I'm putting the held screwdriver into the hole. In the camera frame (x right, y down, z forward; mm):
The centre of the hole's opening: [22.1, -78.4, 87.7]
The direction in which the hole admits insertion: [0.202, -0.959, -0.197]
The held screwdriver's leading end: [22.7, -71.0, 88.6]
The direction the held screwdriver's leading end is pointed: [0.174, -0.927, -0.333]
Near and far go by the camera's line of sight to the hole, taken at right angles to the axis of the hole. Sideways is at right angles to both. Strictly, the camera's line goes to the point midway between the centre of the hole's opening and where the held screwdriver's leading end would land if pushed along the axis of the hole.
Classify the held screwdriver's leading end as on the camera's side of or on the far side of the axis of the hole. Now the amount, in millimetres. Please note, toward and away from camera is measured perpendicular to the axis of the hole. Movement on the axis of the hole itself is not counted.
camera's side, 0.3 mm
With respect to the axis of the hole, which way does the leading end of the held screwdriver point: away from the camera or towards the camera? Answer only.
towards
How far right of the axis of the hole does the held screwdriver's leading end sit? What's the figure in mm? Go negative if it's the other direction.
2.1
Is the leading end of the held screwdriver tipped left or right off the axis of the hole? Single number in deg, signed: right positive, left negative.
-1
